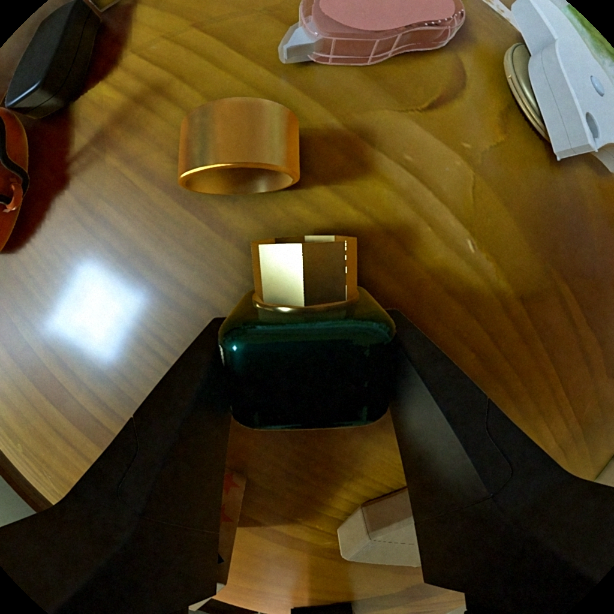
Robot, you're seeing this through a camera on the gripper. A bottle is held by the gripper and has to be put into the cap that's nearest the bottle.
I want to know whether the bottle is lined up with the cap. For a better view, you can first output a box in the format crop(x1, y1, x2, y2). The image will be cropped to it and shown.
crop(130, 70, 510, 450)
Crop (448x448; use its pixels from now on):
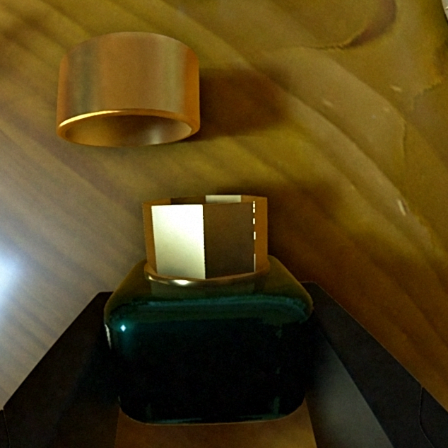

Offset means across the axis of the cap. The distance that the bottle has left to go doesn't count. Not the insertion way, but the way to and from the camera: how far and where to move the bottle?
3.2 mm farther from the camera

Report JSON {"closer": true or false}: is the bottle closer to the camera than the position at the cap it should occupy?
{"closer": true}

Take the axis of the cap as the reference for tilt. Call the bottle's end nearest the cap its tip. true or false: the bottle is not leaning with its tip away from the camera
true

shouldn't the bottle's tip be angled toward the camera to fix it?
no

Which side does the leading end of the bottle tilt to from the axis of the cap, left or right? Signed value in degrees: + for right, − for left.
-1

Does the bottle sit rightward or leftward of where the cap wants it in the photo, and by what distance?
Rightward, 15.6 mm

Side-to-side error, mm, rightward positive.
15.6 mm
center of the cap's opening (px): [127, 133]
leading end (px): [204, 197]
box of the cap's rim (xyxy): [64, 115, 190, 146]
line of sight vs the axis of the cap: 76°
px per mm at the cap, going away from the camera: 1.2
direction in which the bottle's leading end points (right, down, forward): [-0.03, -0.96, -0.29]
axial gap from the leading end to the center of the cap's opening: 14.7 mm
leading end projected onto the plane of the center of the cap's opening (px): [202, 127]
